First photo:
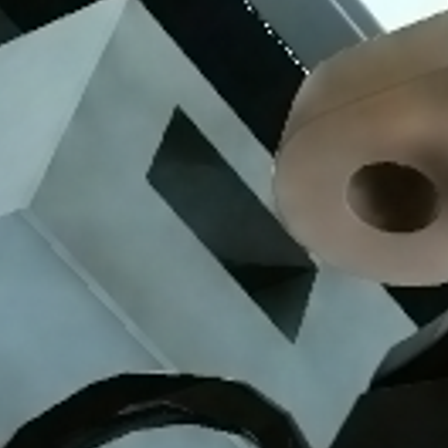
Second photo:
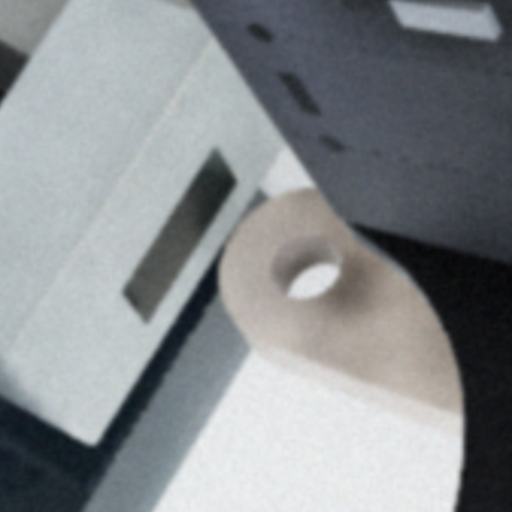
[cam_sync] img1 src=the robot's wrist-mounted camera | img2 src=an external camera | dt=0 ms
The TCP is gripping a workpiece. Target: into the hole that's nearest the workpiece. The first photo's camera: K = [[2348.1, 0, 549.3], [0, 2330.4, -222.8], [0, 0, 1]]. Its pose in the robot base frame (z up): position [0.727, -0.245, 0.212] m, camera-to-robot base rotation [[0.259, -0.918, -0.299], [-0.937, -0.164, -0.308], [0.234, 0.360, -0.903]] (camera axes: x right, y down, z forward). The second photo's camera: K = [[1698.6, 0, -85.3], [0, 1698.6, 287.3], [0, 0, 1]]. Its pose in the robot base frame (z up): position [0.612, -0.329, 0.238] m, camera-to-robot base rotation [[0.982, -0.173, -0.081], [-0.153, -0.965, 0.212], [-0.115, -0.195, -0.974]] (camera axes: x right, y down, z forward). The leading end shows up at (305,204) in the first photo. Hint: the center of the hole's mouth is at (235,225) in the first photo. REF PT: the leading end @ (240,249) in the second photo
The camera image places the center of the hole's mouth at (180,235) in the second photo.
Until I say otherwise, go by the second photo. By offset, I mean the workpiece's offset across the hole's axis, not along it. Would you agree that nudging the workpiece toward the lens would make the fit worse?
Yes
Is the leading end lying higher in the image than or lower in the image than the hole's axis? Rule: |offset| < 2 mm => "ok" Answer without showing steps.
ok
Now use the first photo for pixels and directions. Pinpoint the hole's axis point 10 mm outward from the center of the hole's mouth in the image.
(331,187)
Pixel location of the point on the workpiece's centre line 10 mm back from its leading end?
(405,162)
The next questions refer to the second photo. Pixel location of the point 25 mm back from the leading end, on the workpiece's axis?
(442,336)
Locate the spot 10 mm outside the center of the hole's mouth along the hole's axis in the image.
(253,267)
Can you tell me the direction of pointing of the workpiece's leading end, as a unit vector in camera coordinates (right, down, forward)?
[-0.73, -0.37, 0.57]
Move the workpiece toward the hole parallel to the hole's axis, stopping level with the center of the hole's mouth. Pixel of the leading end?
(178,222)
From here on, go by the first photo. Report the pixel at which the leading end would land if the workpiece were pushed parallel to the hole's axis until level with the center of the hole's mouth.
(223,236)
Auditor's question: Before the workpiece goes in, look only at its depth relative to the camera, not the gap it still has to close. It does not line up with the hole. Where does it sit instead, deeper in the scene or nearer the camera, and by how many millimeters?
Nearer the camera, 2.1 mm
